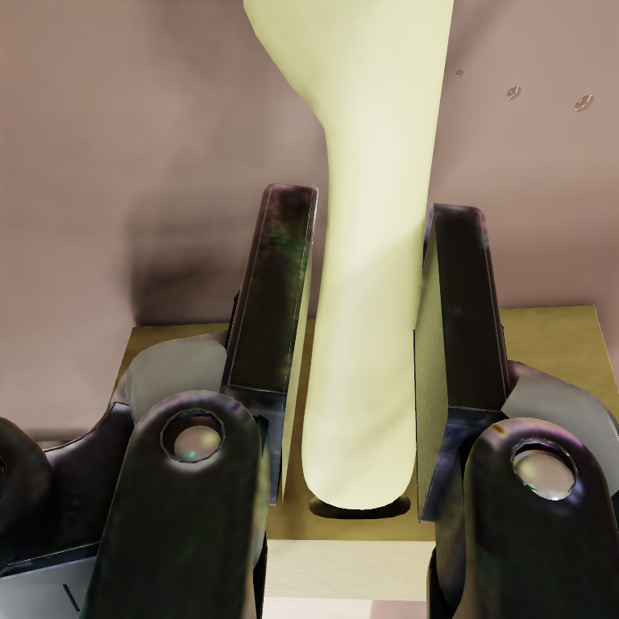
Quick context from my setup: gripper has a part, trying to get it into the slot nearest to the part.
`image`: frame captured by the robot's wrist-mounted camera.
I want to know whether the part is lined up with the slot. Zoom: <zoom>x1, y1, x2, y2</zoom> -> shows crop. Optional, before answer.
<zoom>140, 240, 470, 570</zoom>
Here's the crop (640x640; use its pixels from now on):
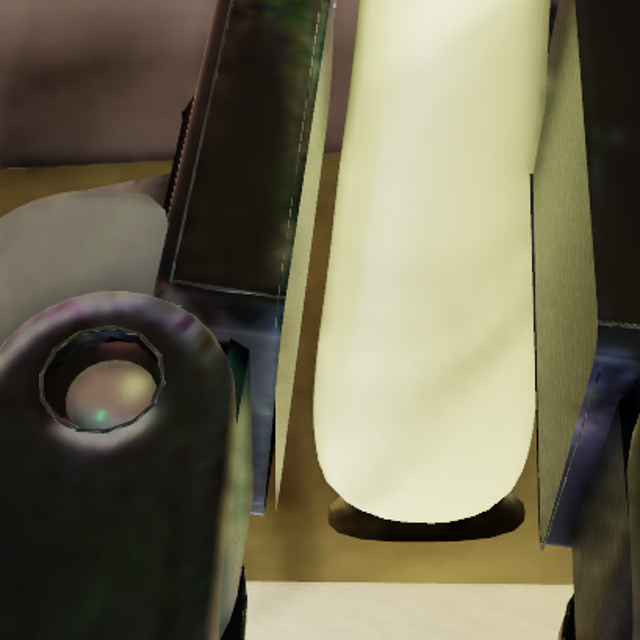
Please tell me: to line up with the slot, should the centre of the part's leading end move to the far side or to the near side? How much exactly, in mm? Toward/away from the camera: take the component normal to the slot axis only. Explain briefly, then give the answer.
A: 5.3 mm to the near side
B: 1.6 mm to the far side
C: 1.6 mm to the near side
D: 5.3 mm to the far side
Leading end at (415, 512), slot at (425, 513)
Gap along the axis ≈ 4.5 mm
Pushed straight in, it lands at (419, 528)
Its miss has a component of 12.8 px to the near side
Scale that way ≈ 8.08 px/mm
Offset = 12.8 / 8.08 = 1.6 mm
Answer: B
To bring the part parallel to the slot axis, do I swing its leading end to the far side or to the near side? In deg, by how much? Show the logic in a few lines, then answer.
Leading end at (415, 512)
50 mm back along its center line: (441, 227)
If it were straight, that would be at (349, 274)
The difference has a component of 27.5 px to the far side
At about 9.46 px/mm, that's 27.5 / 9.46 = 2.9 mm
Its rear end leans asin(2.9 / 50) = 3° that way, so its leading end points to the near side
Answer: Far side, 3 degrees
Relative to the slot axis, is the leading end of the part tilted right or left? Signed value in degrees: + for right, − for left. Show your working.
Leading end at (415, 512)
50 mm back along its center line: (441, 227)
If it were straight, that would be at (349, 274)
The difference has a component of 101.7 px right
At about 11.52 px/mm, that's 101.7 / 11.52 = 8.8 mm
Its rear end leans asin(8.8 / 50) = 10° that way, so its leading end points left
Answer: -10
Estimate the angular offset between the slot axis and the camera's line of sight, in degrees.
24 degrees
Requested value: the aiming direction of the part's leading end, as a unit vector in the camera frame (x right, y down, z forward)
[0.00, 0.72, 0.70]
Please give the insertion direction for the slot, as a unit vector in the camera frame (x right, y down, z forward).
[0.16, 0.64, 0.75]
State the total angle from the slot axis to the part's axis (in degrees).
11 degrees
